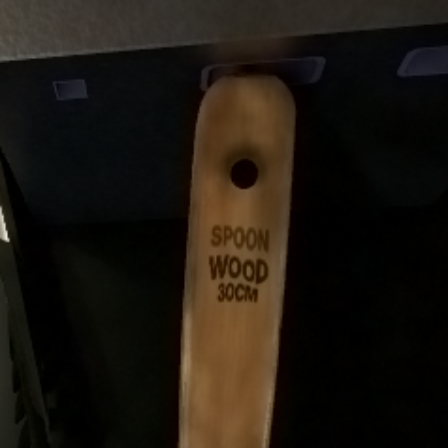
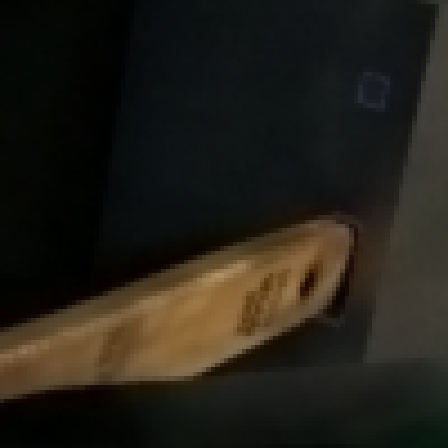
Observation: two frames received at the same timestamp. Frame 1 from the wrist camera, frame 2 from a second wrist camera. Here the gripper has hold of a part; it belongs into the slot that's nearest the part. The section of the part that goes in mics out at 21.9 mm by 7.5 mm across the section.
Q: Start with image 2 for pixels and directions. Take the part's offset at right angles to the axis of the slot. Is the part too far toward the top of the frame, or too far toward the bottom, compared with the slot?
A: Too far toward the top
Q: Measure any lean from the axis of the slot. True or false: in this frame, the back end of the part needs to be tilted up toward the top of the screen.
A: True
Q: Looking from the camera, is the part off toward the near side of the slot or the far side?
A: Near side
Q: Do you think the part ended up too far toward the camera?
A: Yes
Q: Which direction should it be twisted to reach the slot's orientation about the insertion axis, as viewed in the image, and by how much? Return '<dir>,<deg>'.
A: counterclockwise,6
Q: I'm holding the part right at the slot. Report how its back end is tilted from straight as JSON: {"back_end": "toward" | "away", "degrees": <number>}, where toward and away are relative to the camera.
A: {"back_end": "toward", "degrees": 11}
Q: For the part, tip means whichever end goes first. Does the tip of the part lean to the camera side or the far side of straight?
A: It leans to the far side, by 11°.
